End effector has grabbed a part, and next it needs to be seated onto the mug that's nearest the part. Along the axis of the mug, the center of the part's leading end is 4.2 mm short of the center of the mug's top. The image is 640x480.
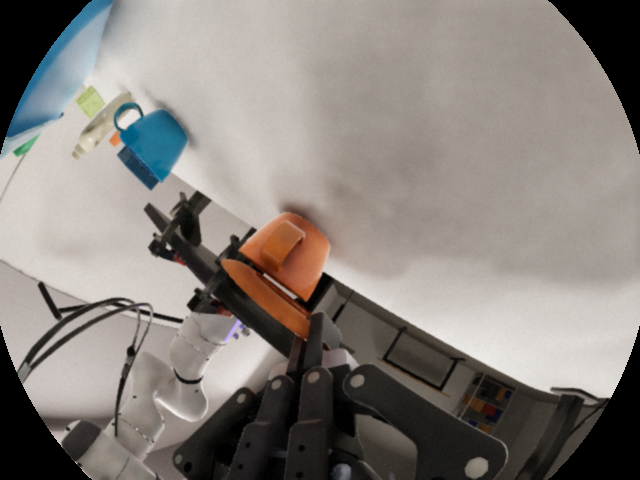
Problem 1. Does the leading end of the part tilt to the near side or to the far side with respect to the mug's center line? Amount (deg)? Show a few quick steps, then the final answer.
If it were straight, the part would be seen about 90° from end-on
It's seen about 93° from end-on
Its rear end leans 93 - 90 = 3° to the far side, so its leading end points to the near side
So: Near side, 3°

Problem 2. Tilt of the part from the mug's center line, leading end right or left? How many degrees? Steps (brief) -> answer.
Leading end at (287, 296)
10 mm back along its center line: (278, 307)
If it were straight, that would be at (278, 308)
The difference has a component of 0.7 px left
At about 1.49 px/mm, that's 0.7 / 1.49 = 0.5 mm
Its rear end leans asin(0.5 / 10) = 3° that way, so its leading end points right
So: Right, 3°

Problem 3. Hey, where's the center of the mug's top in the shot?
(271, 277)

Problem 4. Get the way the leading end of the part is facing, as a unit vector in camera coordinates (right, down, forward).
[0.61, -0.75, 0.23]

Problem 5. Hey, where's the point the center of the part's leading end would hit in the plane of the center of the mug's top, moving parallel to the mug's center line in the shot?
(291, 291)
